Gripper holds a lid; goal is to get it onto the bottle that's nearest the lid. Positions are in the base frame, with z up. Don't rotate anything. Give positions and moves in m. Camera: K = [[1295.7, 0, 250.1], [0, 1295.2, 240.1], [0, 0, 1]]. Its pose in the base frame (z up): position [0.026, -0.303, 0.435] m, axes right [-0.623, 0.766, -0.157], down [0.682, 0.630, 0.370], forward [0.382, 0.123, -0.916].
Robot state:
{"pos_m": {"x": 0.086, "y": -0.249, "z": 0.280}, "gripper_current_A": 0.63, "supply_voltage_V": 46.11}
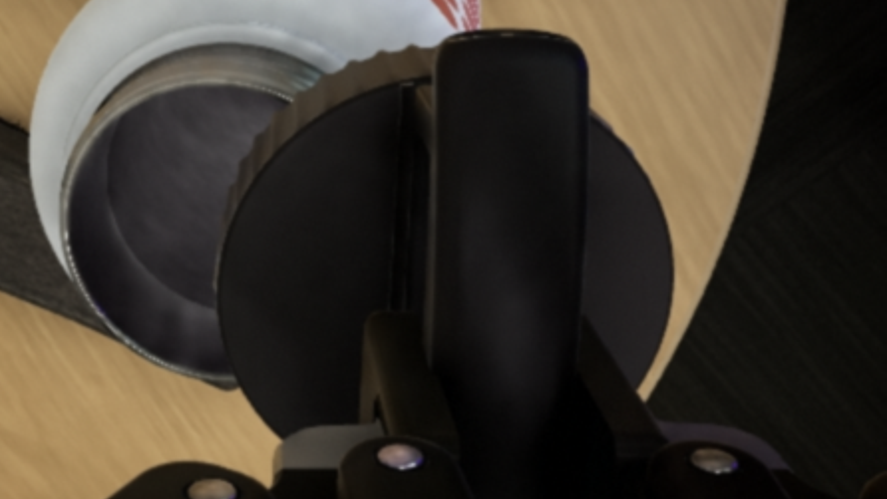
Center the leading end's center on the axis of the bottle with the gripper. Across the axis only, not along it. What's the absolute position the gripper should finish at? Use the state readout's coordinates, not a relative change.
{"x": 0.110, "y": -0.275, "z": 0.280}
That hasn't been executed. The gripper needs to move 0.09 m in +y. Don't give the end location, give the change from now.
{"x": 0.000, "y": 0.090, "z": 0.000}
